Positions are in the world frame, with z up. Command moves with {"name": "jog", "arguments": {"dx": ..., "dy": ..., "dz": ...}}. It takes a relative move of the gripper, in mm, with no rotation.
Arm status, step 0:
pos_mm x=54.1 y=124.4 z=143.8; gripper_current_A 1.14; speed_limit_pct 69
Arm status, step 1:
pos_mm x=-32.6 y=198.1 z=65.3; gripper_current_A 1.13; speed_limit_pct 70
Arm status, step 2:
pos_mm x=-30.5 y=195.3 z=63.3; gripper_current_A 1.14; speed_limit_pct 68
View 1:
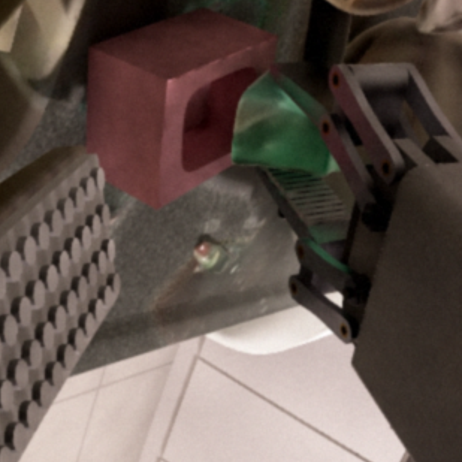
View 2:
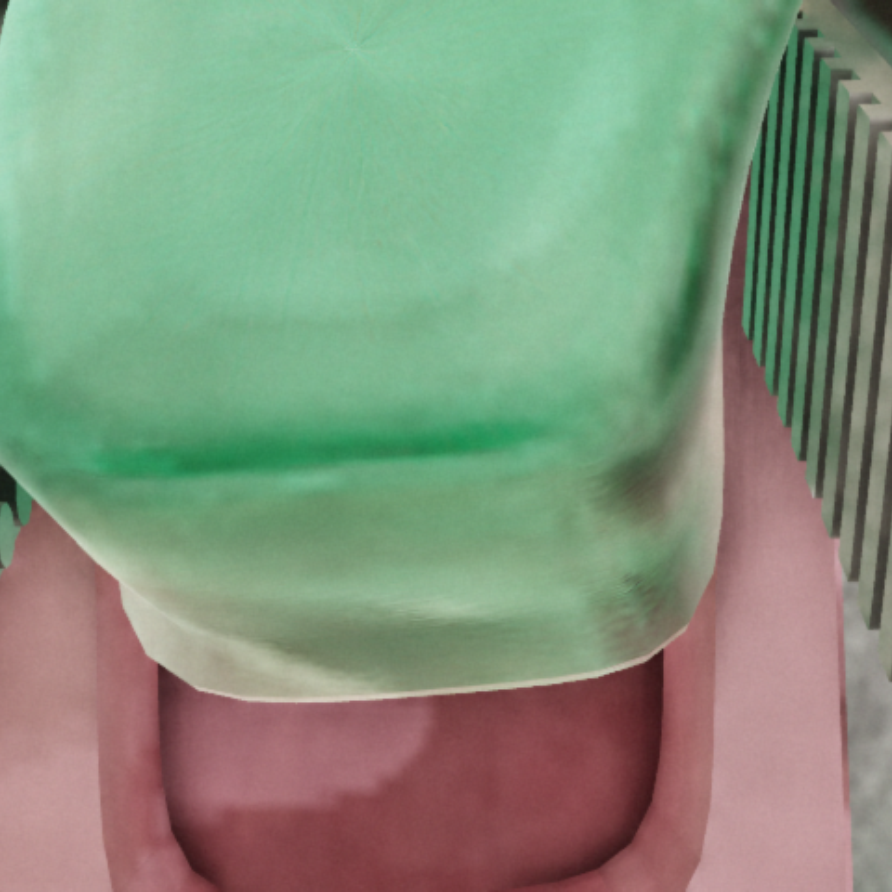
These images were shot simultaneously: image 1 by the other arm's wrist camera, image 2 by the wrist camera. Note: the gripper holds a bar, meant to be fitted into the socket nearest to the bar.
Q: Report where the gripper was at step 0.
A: x=54.1 y=124.4 z=143.8
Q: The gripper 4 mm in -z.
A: {"name": "jog", "arguments": {"dx": 0.0, "dy": 0.0, "dz": -4.0}}
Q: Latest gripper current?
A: 1.14 A
